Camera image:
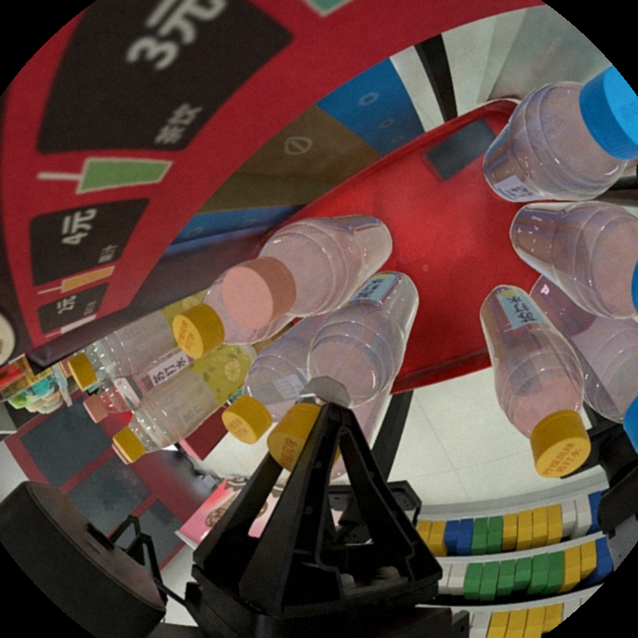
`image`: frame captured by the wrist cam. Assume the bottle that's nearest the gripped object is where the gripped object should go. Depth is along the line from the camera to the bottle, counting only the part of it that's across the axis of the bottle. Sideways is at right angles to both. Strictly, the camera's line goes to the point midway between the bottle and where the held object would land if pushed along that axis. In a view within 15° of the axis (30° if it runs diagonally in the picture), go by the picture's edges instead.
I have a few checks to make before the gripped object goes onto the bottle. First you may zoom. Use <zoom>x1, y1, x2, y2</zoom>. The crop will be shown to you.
<zoom>270, 370, 390, 490</zoom>
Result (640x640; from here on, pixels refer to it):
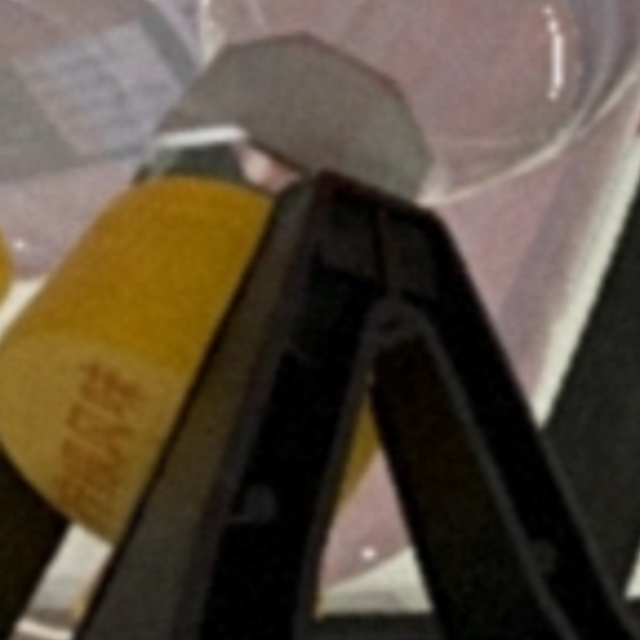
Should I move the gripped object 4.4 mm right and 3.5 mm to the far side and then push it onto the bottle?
No. That move goes the wrong way. Shift the gripped object 4.4 mm left and 3.5 mm to the far side. Then slide it straight on.
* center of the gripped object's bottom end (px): [246, 319]
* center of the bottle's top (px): [245, 233]
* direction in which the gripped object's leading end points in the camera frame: [0.44, -0.36, 0.82]
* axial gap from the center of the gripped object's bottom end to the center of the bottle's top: 11.1 mm
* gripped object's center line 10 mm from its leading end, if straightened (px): [192, 399]
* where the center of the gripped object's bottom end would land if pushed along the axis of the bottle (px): [299, 239]
